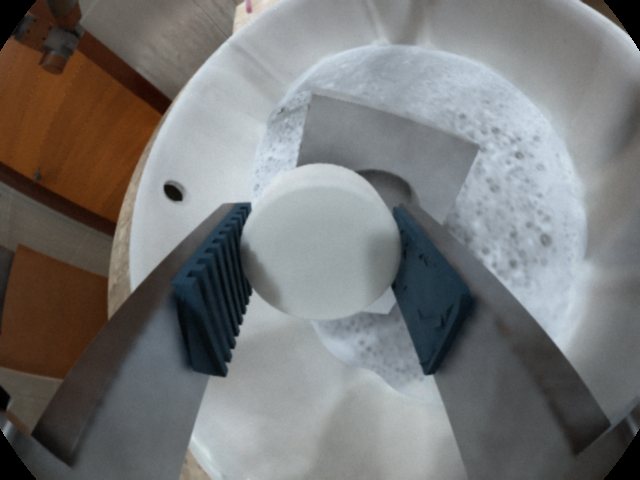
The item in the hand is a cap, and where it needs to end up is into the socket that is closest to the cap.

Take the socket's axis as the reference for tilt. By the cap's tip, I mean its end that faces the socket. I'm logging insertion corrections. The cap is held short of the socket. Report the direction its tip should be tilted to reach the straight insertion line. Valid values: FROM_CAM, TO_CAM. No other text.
TO_CAM
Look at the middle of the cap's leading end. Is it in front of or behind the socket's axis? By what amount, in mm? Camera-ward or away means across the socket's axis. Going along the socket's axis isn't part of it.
9.9 mm in front
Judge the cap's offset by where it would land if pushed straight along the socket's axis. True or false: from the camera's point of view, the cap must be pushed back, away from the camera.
True
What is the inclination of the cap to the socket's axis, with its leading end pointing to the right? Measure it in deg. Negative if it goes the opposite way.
-2
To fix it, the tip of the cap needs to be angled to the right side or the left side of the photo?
It needs to be angled to the right side.
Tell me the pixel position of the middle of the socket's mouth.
(367, 220)
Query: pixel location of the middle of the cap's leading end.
(320, 228)
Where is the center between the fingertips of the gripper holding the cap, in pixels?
(320, 240)
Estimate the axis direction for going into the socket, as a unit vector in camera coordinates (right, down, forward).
[0.00, -0.62, 0.79]
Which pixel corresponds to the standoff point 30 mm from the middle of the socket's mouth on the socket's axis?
(382, 278)
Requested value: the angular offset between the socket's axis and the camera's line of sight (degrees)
35
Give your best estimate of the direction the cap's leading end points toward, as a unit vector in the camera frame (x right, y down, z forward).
[0.00, -0.43, 0.90]
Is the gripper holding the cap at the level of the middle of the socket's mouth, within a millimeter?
No
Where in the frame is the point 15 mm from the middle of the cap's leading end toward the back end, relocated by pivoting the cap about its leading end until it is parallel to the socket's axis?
(320, 261)
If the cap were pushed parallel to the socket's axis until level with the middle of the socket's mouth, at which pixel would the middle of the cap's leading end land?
(321, 204)
